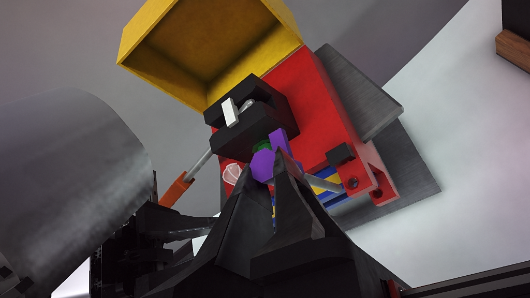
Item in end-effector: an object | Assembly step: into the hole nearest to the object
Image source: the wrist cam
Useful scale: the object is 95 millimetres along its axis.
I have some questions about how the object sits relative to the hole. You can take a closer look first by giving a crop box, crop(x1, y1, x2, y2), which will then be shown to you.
crop(310, 160, 410, 260)
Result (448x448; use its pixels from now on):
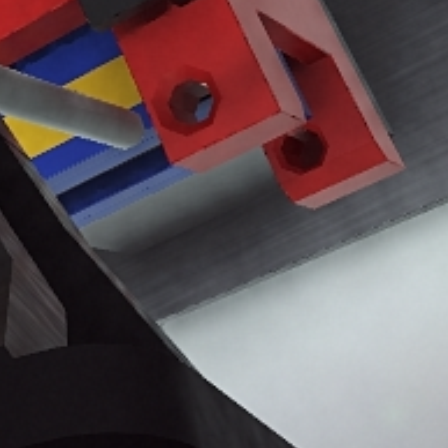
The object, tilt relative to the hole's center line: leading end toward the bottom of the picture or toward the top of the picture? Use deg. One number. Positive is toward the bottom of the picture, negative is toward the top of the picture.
-1
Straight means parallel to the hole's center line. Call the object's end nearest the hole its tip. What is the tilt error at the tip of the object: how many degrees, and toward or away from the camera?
2° away from the camera
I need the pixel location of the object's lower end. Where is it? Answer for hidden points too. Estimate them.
[138, 133]
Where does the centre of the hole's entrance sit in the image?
[186, 100]
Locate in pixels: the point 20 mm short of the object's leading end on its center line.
[85, 116]
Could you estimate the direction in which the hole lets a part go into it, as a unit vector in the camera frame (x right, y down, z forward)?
[0.60, 0.24, 0.76]
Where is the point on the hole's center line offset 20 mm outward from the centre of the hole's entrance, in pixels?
[136, 79]
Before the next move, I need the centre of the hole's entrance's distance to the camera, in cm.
24.4 cm
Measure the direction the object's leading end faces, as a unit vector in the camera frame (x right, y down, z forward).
[0.58, 0.23, 0.78]
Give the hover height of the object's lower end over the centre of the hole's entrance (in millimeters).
13
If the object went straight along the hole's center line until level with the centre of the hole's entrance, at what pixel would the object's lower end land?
[170, 144]
